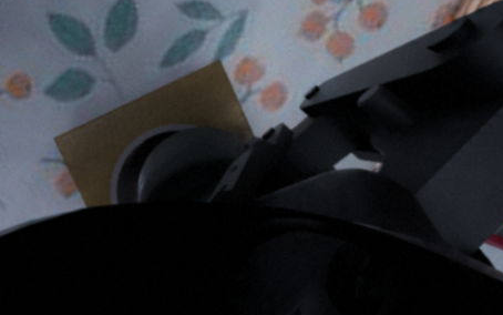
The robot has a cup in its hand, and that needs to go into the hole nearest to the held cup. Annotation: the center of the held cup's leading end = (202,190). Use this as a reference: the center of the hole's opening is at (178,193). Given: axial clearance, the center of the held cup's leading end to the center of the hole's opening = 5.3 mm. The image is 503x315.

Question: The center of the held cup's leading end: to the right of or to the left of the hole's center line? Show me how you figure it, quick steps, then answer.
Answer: Leading end at (202,190), hole at (178,193)
Gap along the axis ≈ 5.3 mm
Pushed straight in, it lands at (202,188)
Its miss has a component of 23.7 px to the right
Scale that way ≈ 1.61 px/mm
Offset = 23.7 / 1.61 = 14.7 mm
Answer: Right
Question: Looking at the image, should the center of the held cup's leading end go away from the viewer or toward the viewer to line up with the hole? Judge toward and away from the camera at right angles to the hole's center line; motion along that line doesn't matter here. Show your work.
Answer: Leading end at (202,190), hole at (178,193)
Gap along the axis ≈ 5.3 mm
Pushed straight in, it lands at (202,188)
Its miss has a component of 5.9 px toward the viewer
Scale that way ≈ 1.58 px/mm
Offset = 5.9 / 1.58 = 3.7 mm
Answer: Away
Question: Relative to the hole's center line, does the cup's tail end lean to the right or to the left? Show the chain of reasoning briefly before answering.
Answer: Leading end at (202,190)
10 mm back along its center line: (205,197)
If it were straight, that would be at (203,196)
The difference has a component of 1.5 px to the right
At about 1.79 px/mm, that's 1.5 / 1.79 = 0.8 mm
Its tail end leans asin(0.8 / 10) = 5° that way, so its leading end points to the left
Answer: Right
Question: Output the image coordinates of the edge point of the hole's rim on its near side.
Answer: (179,130)
